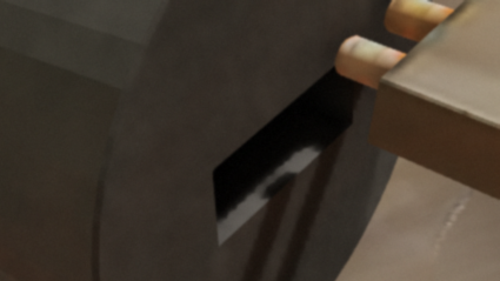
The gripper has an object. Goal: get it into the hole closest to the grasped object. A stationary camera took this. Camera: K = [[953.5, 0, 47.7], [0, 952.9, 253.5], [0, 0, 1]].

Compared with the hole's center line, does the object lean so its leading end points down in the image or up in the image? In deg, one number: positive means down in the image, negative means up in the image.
-5

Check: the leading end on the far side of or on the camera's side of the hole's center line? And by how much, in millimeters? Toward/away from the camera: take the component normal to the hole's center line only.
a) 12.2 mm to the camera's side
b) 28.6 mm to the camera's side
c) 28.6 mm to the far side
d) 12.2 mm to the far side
d

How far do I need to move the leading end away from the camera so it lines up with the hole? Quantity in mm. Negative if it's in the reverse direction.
-12.2

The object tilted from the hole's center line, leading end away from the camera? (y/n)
No

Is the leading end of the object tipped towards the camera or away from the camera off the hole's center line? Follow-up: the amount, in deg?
Towards, 5 degrees

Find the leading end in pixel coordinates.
[368, 31]

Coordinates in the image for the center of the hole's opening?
[288, 145]

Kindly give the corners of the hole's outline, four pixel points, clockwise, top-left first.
[212, 170], [355, 48], [352, 123], [218, 246]

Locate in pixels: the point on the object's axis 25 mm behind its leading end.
[481, 73]

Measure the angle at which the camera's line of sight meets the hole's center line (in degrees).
63 degrees

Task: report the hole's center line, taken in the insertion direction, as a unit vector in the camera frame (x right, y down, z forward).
[-0.70, -0.37, 0.61]

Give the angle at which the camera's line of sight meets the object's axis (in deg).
69 degrees

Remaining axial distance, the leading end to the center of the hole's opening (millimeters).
2.4 mm

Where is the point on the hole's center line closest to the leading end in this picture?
[298, 148]

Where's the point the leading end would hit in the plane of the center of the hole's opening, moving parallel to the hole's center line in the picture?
[358, 29]

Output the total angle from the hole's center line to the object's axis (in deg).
7 degrees
